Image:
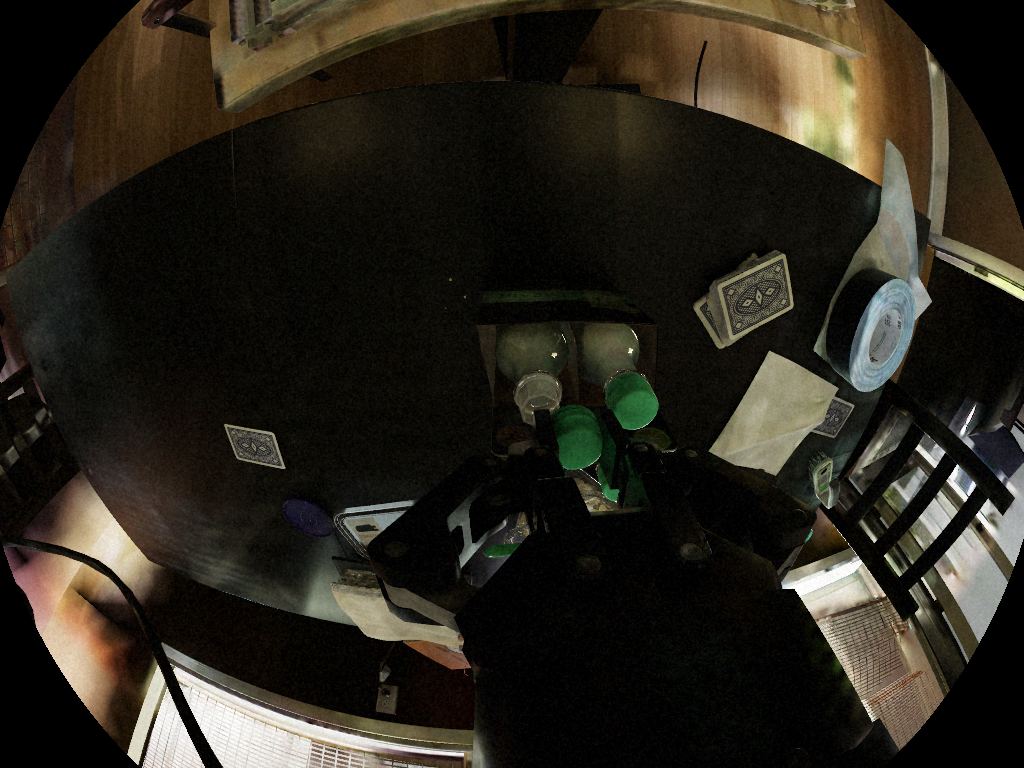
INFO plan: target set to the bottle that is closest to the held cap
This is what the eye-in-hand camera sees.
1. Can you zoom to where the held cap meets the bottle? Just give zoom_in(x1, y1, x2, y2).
zoom_in(490, 330, 640, 480)
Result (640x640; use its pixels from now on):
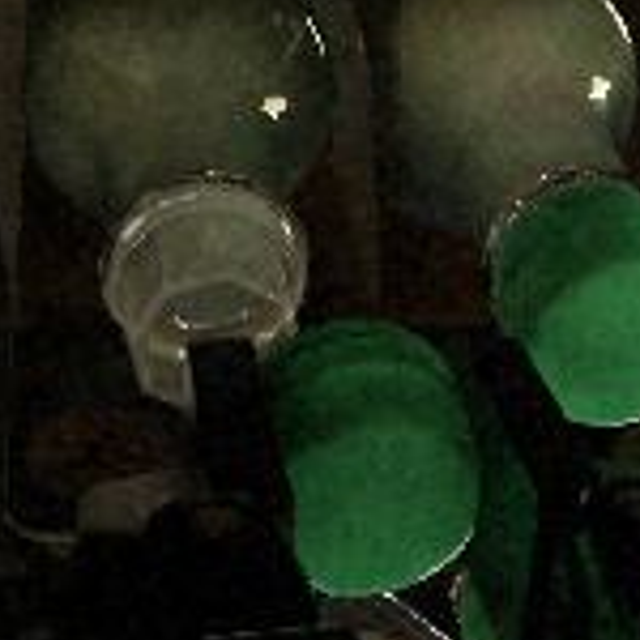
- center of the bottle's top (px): [215, 345]
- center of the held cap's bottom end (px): [345, 409]
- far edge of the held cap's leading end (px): [359, 492]
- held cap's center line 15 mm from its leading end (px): [366, 493]
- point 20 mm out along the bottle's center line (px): [230, 451]
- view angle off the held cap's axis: 38 degrees
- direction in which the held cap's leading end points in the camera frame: [-0.02, -0.50, 0.87]
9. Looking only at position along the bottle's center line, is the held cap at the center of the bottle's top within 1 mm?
no
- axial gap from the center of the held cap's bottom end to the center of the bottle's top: 10 mm
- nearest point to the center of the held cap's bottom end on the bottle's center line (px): [222, 397]
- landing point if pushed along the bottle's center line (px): [333, 358]
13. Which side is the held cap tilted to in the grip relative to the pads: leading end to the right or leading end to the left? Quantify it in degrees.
0 degrees
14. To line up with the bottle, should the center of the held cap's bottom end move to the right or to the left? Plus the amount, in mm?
left, 13 mm
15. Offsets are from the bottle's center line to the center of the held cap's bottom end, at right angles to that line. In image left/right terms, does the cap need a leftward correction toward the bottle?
Yes
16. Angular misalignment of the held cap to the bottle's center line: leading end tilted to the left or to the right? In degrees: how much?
0 degrees
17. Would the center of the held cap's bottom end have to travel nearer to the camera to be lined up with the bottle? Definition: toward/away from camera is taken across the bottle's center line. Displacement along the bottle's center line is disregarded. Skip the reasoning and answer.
yes
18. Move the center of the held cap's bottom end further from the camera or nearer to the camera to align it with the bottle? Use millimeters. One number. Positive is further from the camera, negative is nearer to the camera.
-5
